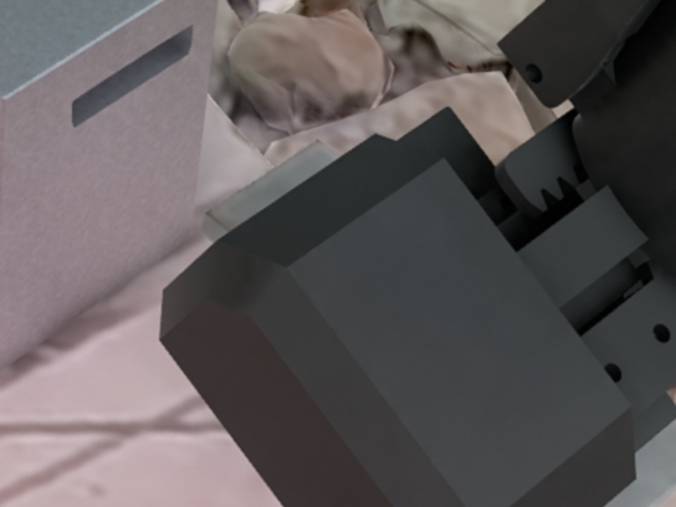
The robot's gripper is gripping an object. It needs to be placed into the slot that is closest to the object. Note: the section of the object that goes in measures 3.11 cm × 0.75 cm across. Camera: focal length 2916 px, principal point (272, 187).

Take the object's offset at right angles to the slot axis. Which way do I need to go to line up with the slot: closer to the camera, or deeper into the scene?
Closer to the camera.
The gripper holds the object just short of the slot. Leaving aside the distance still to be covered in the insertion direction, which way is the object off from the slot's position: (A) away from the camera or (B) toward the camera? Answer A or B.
A
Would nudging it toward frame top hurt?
No
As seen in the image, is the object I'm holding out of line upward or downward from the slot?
downward
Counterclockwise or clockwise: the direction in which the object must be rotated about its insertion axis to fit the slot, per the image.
counterclockwise
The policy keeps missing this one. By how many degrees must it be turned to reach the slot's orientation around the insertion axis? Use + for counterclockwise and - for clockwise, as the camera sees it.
3°
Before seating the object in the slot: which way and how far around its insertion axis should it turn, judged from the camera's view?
counterclockwise 3°
